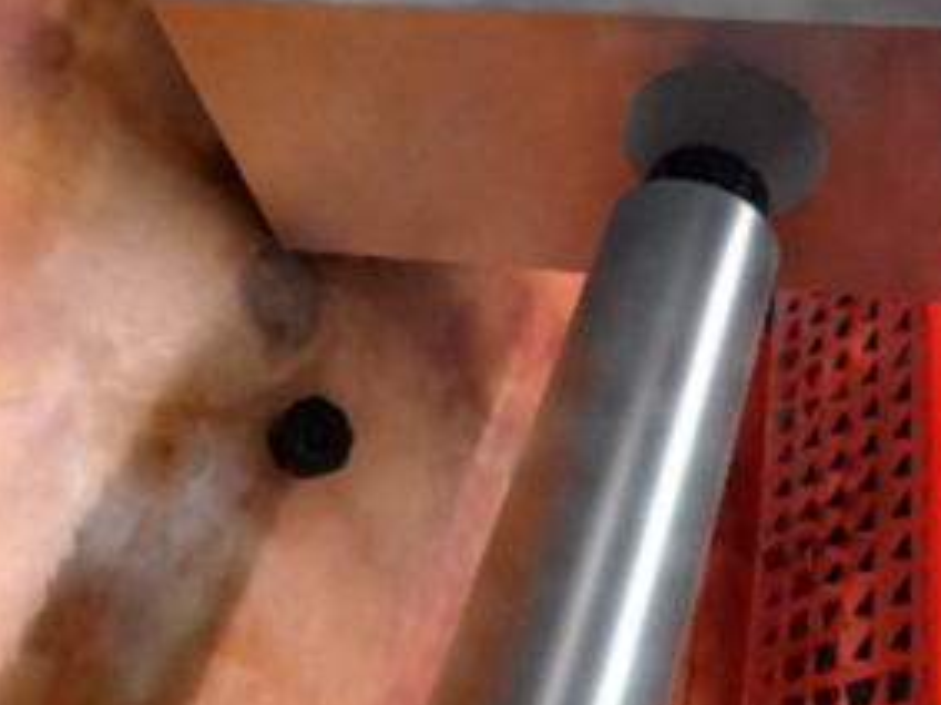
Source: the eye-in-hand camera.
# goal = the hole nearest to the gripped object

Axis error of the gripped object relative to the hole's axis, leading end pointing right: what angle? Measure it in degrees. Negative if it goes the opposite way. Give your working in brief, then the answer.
Leading end at (710, 185)
50 mm back along its center line: (622, 469)
If it were straight, that would be at (648, 462)
The difference has a component of 24.7 px left
At about 7.98 px/mm, that's 24.7 / 7.98 = 3.1 mm
Its tail end leans asin(3.1 / 50) = 4° that way, so its leading end points right
Final answer: 4
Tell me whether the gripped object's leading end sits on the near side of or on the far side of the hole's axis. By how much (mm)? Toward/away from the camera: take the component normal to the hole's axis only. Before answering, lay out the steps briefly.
Leading end at (710, 185), hole at (722, 148)
Gap along the axis ≈ 3.0 mm
Pushed straight in, it lands at (713, 171)
Its miss has a component of 25.1 px to the far side
Scale that way ≈ 4.92 px/mm
Offset = 25.1 / 4.92 = 5.1 mm
Final answer: far side, 5.1 mm
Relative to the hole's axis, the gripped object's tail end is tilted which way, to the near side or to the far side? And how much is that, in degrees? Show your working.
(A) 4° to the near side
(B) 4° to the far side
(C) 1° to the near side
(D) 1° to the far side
If it were straight, the gripped object would be seen about 44° from end-on
It's seen about 48° from end-on
Its tail end leans 48 - 44 = 4° to the far side, so its leading end points to the near side
Final answer: B
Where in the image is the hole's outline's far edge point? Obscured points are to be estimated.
(707, 219)
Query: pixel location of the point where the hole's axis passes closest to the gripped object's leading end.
(720, 161)
